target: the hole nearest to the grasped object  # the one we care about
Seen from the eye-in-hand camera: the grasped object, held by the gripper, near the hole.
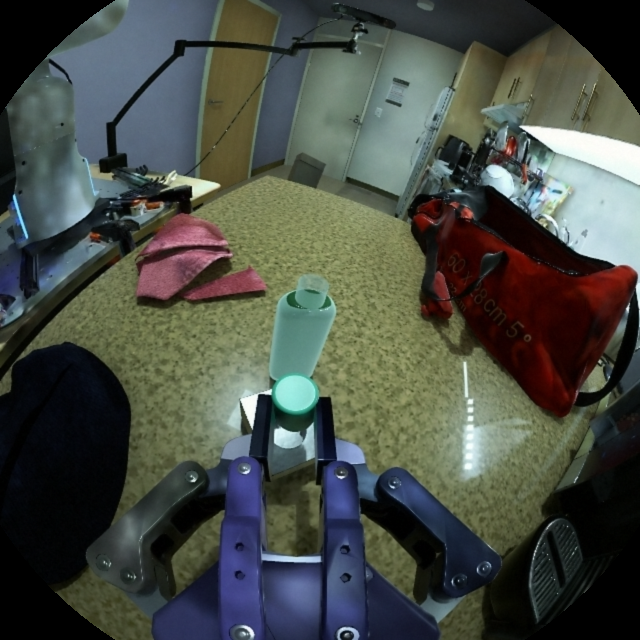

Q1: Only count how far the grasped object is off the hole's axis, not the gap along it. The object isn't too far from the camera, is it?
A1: No, it isn't.
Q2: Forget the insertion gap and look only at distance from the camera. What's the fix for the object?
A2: Move it away from the camera.
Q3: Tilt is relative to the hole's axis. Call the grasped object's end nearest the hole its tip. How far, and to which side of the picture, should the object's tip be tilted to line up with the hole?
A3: 8° to the left
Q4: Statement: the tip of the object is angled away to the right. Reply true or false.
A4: true
